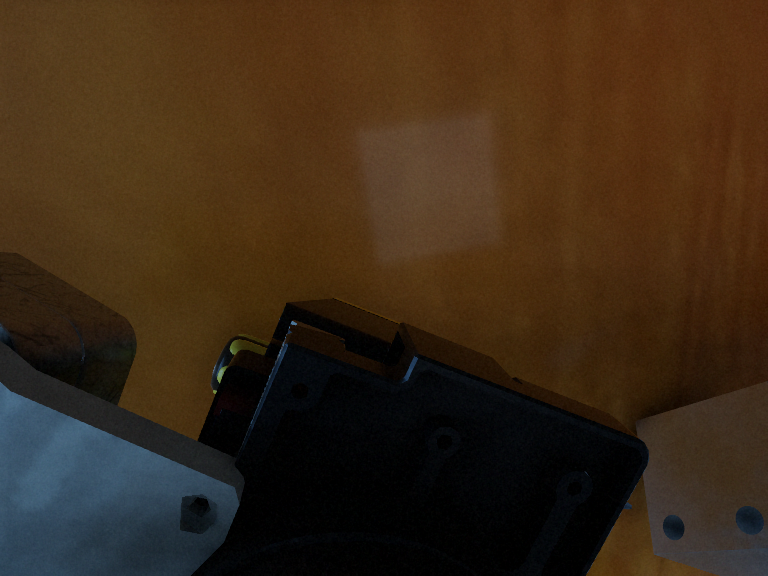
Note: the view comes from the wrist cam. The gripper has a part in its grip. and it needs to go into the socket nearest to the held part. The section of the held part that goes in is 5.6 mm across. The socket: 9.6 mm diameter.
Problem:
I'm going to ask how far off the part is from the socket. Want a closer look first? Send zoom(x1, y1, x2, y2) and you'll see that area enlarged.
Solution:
zoom(610, 450, 720, 560)
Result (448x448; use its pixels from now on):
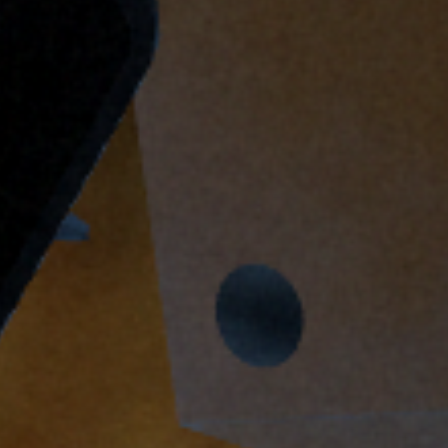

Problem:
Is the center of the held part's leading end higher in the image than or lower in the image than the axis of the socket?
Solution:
Higher

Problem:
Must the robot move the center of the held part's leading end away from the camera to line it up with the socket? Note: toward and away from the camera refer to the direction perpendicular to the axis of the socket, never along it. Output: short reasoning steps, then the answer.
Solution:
Leading end at [85, 233], socket at [258, 314]
Gap along the axis ≈ 25.6 mm
Pushed straight in, it lands at [276, 301]
Its miss has a component of 16.0 px towards the camera
Scale that way ≈ 9.66 px/mm
Offset = 16.0 / 9.66 = 1.7 mm
=> Yes

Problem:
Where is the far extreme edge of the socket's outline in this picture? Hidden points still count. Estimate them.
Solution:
[215, 299]

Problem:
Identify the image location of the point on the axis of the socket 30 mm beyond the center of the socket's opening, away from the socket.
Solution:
[33, 236]

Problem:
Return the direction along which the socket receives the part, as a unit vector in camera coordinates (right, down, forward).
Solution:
[0.88, 0.39, 0.27]
